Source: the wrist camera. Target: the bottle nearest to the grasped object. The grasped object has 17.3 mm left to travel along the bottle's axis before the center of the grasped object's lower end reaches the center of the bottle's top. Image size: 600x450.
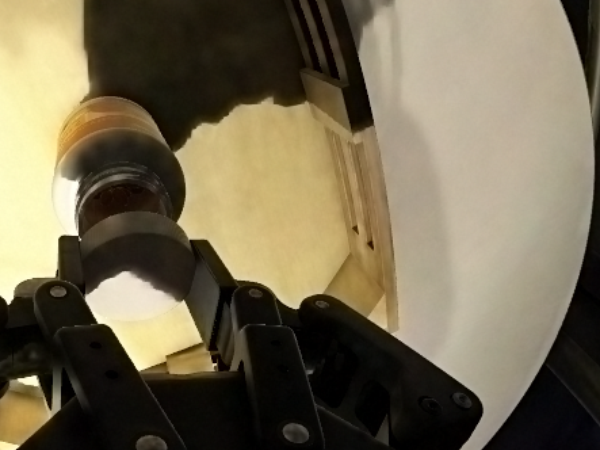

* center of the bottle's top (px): (125,223)
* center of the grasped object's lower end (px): (132,259)
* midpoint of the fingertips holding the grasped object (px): (131,261)
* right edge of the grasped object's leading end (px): (190,247)
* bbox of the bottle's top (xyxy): [78, 179, 171, 264]
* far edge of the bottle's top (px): (133,263)
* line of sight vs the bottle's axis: 26 deg
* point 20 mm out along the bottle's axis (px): (130,249)
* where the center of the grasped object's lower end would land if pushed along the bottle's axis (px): (128,235)

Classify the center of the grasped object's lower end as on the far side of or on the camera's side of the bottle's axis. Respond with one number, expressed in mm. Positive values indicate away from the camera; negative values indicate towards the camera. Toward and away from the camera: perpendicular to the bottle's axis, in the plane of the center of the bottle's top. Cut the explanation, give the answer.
5.3

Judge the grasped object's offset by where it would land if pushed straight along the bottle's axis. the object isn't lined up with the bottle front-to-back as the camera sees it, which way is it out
back, away from the camera

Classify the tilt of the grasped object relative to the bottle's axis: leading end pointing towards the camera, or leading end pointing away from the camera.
towards

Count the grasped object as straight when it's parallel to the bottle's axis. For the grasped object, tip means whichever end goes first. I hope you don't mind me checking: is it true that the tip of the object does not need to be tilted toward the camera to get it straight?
Yes
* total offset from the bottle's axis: 5.3 mm
